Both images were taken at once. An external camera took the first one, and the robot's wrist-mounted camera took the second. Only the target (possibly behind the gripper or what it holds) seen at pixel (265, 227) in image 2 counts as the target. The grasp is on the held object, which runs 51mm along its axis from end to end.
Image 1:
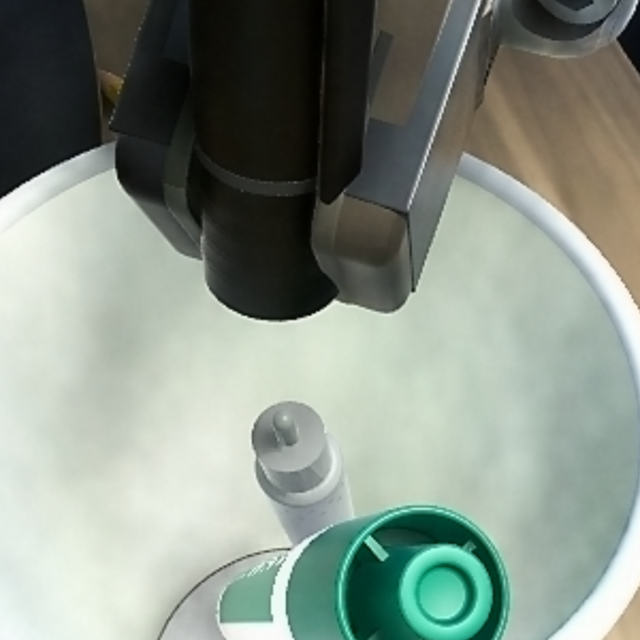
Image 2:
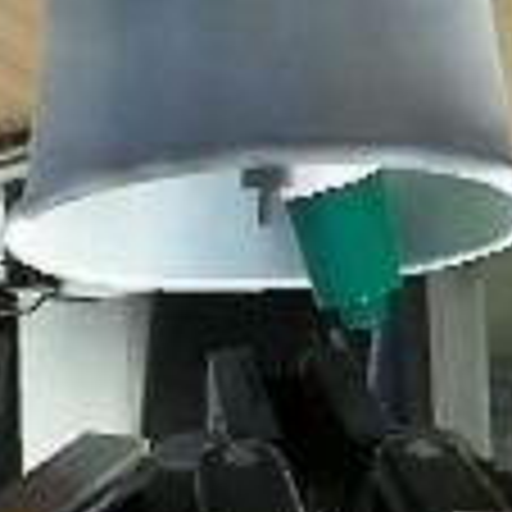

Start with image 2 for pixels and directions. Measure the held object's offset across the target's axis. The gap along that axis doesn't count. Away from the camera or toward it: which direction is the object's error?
Away from the camera.

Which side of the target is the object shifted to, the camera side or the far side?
The far side, 3.1 mm.

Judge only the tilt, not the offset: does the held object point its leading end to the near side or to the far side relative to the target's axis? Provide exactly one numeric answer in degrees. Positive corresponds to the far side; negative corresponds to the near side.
2.9

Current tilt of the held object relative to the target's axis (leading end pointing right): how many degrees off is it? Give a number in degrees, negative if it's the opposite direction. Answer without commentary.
-0.3
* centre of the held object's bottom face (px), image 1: (274, 270)
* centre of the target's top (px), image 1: (283, 415)
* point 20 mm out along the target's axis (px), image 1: (282, 294)
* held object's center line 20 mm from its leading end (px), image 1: (276, 60)
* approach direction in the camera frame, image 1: [-0.10, 0.52, 0.85]
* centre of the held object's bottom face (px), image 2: (271, 380)
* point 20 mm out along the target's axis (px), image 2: (270, 342)
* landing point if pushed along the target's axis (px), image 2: (265, 231)
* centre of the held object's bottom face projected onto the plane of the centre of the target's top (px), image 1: (277, 437)
